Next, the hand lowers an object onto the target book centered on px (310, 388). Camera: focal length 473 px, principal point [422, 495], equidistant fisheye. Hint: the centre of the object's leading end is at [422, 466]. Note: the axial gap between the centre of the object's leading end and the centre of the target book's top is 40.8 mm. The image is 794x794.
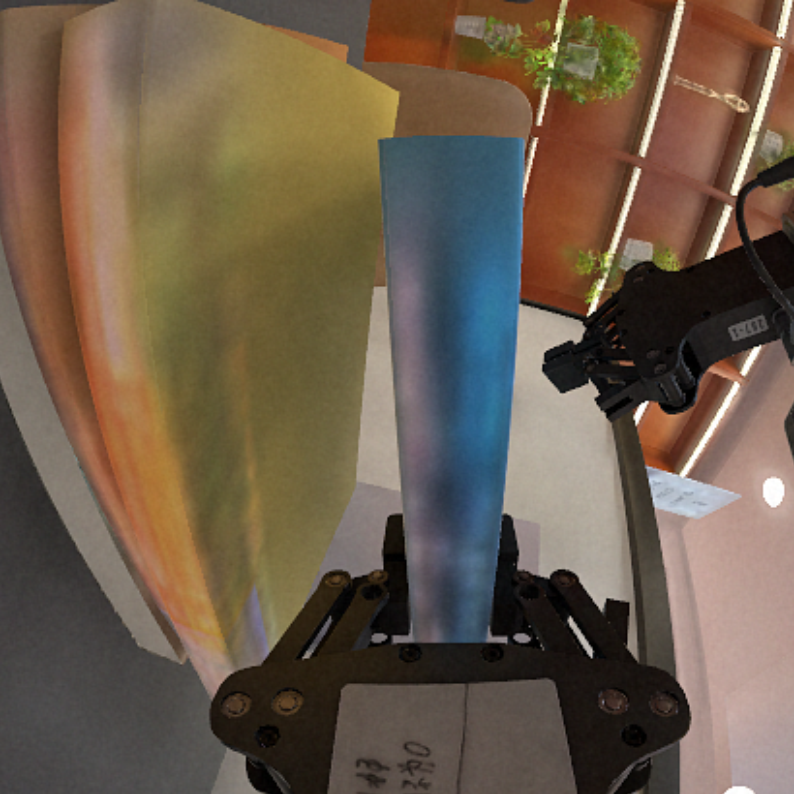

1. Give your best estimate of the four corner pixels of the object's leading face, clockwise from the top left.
[376, 138], [420, 159], [431, 531], [424, 771]
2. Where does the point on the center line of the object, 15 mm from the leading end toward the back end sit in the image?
[460, 466]
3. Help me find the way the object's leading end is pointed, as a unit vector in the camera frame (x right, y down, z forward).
[-1.00, 0.00, 0.05]
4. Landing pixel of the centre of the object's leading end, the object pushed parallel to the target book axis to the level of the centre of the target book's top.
[325, 444]
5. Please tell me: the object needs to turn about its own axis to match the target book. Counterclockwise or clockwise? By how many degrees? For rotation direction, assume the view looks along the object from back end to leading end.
1° counterclockwise
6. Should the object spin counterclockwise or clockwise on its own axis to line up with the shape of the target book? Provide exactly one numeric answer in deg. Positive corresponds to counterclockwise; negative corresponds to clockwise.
+1
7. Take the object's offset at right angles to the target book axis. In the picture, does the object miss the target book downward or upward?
It misses downward in the picture.
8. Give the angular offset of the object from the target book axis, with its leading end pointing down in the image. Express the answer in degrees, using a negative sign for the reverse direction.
+13
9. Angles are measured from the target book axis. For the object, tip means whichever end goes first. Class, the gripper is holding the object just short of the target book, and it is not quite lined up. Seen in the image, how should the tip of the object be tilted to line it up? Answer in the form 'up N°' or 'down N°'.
up 13°
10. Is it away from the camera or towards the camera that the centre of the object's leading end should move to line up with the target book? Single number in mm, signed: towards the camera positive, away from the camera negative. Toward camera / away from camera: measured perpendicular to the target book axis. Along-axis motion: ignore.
+33.4
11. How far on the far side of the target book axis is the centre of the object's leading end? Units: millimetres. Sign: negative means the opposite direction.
+33.4
